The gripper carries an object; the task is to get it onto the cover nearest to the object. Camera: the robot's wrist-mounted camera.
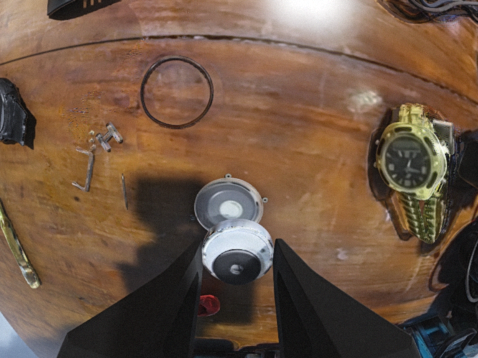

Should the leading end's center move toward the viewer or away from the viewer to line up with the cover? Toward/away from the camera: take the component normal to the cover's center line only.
Toward
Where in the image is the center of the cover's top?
(230, 211)
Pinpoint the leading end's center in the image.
(237, 248)
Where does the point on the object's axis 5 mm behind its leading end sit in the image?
(237, 254)
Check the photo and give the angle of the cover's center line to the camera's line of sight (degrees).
29.8°
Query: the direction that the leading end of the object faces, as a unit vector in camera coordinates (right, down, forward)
[0.00, -0.34, 0.94]
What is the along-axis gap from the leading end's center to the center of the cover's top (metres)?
0.0326 m
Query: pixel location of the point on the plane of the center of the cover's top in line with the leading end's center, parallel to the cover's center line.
(239, 215)
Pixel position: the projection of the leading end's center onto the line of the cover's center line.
(226, 244)
